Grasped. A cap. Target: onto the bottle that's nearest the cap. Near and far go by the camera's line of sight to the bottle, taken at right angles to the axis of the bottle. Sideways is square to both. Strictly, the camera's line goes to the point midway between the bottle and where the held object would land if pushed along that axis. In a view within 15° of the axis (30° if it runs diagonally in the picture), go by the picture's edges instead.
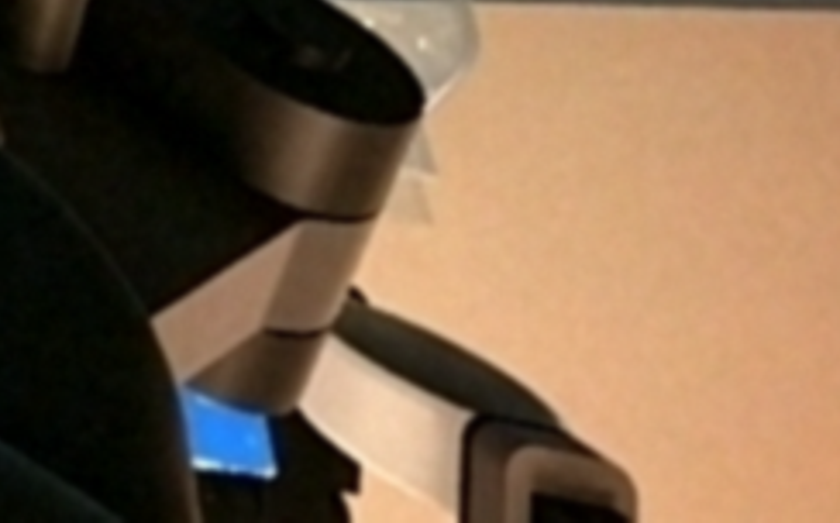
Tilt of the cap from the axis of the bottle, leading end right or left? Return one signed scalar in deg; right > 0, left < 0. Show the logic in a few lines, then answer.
Leading end at (424, 358)
10 mm back along its center line: (422, 418)
If it were straight, that would be at (445, 431)
The difference has a component of 21.8 px left
At about 8.07 px/mm, that's 21.8 / 8.07 = 2.7 mm
Its back end leans asin(2.7 / 10) = 16° that way, so its leading end points right
=> +16
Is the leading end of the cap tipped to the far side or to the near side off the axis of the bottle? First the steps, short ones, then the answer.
If it were straight, the cap would be seen about 90° from end-on
It's seen about 108° from end-on
Its back end leans 108 - 90 = 18° to the far side, so its leading end points to the near side
=> near side
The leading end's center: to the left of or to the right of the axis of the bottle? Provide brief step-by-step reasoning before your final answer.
Leading end at (424, 358), bottle at (332, 208)
Gap along the axis ≈ 20.4 mm
Pushed straight on, it lands at (385, 221)
Its miss has a component of 53.6 px right
Scale that way ≈ 7.12 px/mm
Offset = 53.6 / 7.12 = 7.5 mm
=> right
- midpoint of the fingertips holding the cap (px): (411, 382)
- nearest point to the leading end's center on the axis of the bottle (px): (368, 344)
